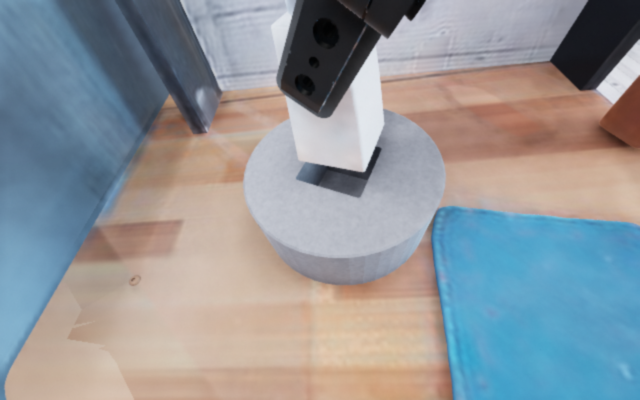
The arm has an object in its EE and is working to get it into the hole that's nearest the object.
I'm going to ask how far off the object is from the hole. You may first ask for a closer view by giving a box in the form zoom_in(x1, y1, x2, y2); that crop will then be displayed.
zoom_in(280, 80, 440, 240)
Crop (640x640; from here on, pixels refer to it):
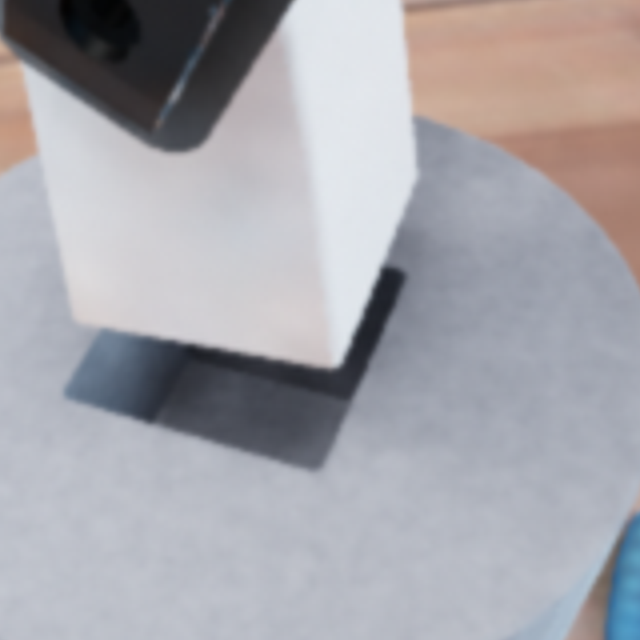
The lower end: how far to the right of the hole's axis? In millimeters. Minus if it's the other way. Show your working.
Lower end at (248, 250), hole at (237, 332)
Gap along the axis ≈ 9.6 mm
Pushed straight in, it lands at (250, 304)
Its miss has a component of 14.8 px to the right
Scale that way ≈ 7.55 px/mm
Offset = 14.8 / 7.55 = 2.0 mm
Answer: +2.0
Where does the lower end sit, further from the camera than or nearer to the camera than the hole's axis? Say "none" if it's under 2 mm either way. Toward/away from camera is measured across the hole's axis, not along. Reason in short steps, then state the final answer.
Lower end at (248, 250), hole at (237, 332)
Gap along the axis ≈ 9.6 mm
Pushed straight in, it lands at (250, 304)
Its miss has a component of 27.5 px further from the camera
Scale that way ≈ 5.5 px/mm
Offset = 27.5 / 5.5 = 5.0 mm
Answer: Further
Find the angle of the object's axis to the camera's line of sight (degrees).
49°
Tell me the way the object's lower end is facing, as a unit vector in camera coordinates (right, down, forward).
[0.18, 0.57, 0.80]
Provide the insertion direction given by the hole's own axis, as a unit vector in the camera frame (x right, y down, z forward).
[0.11, 0.56, 0.82]
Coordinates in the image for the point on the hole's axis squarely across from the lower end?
(234, 279)
